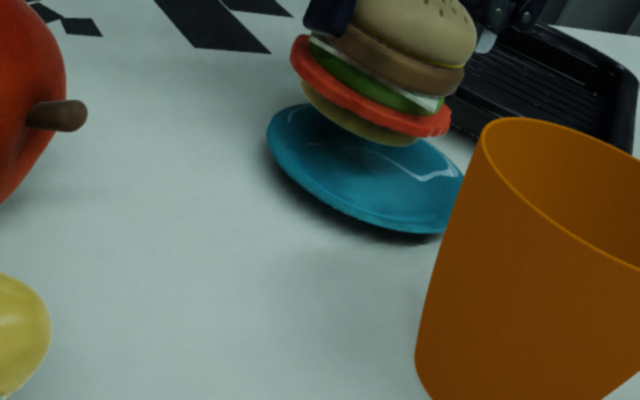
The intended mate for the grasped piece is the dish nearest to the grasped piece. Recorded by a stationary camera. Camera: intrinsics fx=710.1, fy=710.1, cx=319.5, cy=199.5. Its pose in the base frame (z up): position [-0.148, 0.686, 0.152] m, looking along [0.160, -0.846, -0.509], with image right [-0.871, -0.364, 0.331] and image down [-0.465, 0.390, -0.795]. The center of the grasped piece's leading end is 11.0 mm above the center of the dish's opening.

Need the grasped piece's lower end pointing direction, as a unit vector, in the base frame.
[0.07, 0.09, -0.99]
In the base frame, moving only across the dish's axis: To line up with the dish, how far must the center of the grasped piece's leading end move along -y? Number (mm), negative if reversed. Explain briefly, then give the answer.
Move right ≈ 15.6 mm, along [-0.99, -0.16, 0.00]
Move to the far side ≈ -17.3 mm, along [0.16, -0.99, 0.00]
y: 15.6 × -0.16 + -17.3 × -0.99 = 14.6 mm
Final answer: -14.6
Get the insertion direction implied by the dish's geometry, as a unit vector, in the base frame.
[0.00, 0.00, -1.00]
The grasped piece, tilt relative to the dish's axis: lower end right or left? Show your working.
Lower end at (356, 112)
50 mm back along its center line: (408, 13)
If it were straight, that would be at (398, 11)
The difference has a component of 9.6 px right
At about 2.34 px/mm, that's 9.6 / 2.34 = 4.1 mm
Its top leans asin(4.1 / 50) = 5° that way, so its lower end points left
Final answer: Left
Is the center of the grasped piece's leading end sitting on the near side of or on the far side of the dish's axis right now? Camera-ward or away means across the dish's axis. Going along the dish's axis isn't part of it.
Far side
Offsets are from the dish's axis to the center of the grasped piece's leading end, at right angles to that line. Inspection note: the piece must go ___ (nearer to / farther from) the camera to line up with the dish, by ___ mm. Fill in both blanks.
Nearer to, 17.3 mm
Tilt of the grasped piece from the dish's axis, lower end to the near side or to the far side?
Near side
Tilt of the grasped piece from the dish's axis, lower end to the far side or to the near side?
Near side
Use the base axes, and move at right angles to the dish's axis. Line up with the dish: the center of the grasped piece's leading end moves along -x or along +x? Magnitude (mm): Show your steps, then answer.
Move right ≈ 15.6 mm, along [-0.99, -0.16, 0.00]
Move to the far side ≈ -17.3 mm, along [0.16, -0.99, 0.00]
x: 15.6 × -0.99 + -17.3 × 0.16 = -18.2 mm
Final answer: 18.2 mm -x
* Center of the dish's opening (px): (373, 160)
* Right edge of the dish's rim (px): (467, 201)
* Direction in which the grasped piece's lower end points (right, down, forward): [-0.42, 0.79, 0.44]
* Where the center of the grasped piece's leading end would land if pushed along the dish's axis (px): (348, 132)
